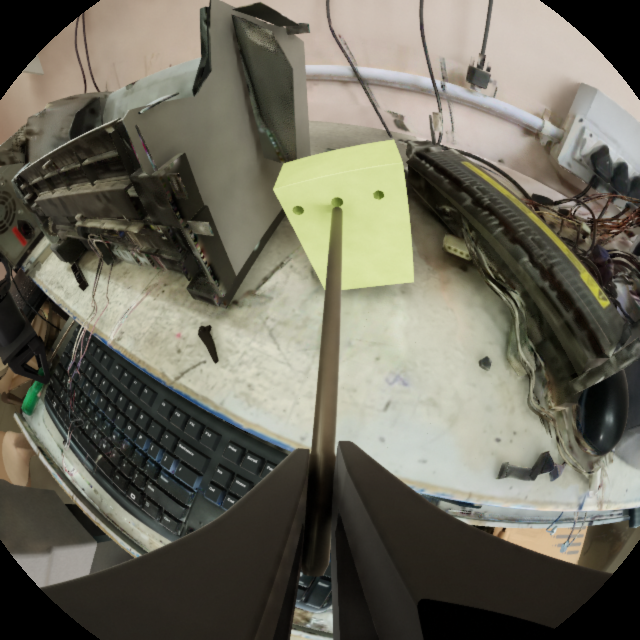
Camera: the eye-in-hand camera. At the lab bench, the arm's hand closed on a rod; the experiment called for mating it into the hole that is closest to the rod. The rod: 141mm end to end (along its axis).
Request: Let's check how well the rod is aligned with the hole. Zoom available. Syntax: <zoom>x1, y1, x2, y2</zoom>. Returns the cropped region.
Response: <zoom>280, 170, 380, 270</zoom>
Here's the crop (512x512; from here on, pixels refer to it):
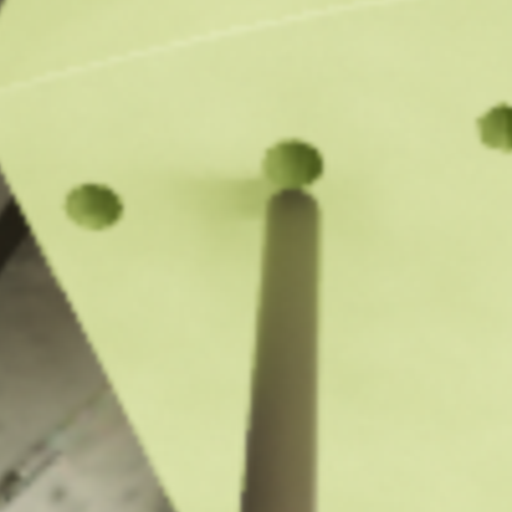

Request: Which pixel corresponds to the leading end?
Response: [293, 211]

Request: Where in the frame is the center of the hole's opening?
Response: [293, 164]

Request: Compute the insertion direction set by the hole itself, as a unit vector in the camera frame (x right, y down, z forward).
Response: [0.08, -0.86, 0.50]

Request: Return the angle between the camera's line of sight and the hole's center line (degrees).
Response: 35

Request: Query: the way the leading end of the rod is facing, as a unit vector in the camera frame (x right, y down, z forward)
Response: [0.07, -0.77, 0.63]

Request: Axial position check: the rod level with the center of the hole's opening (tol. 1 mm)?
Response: no

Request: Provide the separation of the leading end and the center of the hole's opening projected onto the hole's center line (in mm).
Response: 5

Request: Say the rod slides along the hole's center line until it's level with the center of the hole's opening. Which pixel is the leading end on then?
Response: [294, 181]

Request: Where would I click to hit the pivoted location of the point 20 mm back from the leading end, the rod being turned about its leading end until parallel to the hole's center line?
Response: [285, 343]

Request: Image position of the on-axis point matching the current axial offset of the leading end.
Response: [291, 194]

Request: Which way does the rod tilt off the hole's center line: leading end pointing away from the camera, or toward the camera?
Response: away

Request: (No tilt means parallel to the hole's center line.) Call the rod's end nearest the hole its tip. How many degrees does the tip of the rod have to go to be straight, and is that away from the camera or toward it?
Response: 9°, toward the camera

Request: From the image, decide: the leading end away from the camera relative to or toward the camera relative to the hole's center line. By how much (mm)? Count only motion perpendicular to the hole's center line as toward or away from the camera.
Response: 2 mm away
